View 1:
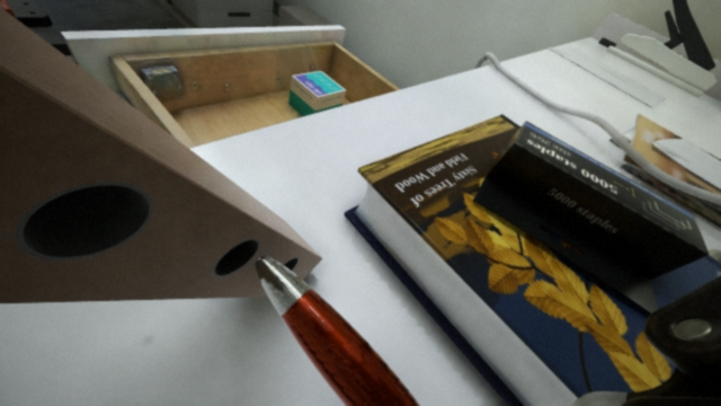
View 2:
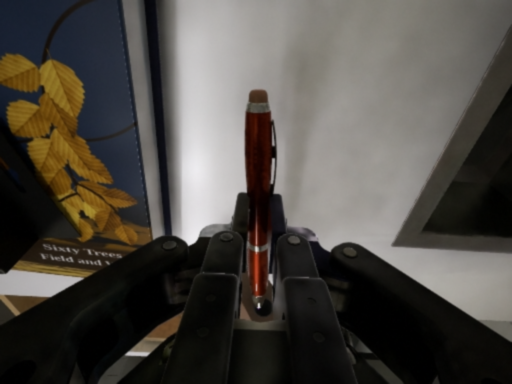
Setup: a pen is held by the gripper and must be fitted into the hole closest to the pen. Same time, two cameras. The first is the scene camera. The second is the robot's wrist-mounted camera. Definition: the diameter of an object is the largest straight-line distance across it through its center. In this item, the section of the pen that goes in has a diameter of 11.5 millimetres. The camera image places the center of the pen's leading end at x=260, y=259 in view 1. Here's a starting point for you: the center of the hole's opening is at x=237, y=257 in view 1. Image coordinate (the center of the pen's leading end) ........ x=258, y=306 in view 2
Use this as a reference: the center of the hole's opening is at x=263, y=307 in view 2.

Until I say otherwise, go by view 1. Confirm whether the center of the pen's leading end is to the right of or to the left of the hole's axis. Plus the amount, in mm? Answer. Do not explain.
3.8 mm right
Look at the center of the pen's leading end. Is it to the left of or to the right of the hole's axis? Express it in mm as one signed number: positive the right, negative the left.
3.8
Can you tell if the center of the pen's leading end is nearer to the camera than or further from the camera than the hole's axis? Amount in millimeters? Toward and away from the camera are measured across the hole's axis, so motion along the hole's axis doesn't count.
1.0 mm nearer
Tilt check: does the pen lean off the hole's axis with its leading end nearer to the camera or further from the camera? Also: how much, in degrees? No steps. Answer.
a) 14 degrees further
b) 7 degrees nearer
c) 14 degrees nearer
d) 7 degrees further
b
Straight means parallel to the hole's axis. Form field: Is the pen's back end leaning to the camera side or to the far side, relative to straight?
The back end leans 7° to the far side.
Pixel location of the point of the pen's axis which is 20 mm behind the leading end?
x=309, y=316
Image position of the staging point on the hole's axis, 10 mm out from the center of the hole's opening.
x=261, y=284
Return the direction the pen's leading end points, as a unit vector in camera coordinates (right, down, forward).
[-0.70, -0.69, 0.17]
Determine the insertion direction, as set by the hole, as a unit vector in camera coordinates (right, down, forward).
[-0.72, -0.63, 0.27]
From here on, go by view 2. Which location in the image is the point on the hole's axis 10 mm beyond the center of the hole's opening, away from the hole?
x=263, y=299
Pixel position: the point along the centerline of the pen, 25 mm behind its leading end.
x=258, y=279
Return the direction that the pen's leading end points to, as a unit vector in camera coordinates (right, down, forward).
[0.01, 0.87, 0.49]
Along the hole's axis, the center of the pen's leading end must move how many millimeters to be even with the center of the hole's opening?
5.0 mm
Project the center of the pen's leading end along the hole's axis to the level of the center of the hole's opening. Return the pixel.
x=258, y=310
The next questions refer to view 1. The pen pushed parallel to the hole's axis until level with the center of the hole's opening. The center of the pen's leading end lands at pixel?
x=248, y=247
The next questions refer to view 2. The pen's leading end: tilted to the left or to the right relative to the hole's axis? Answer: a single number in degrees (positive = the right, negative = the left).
1
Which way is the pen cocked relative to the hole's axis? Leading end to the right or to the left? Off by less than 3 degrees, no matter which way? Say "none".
none
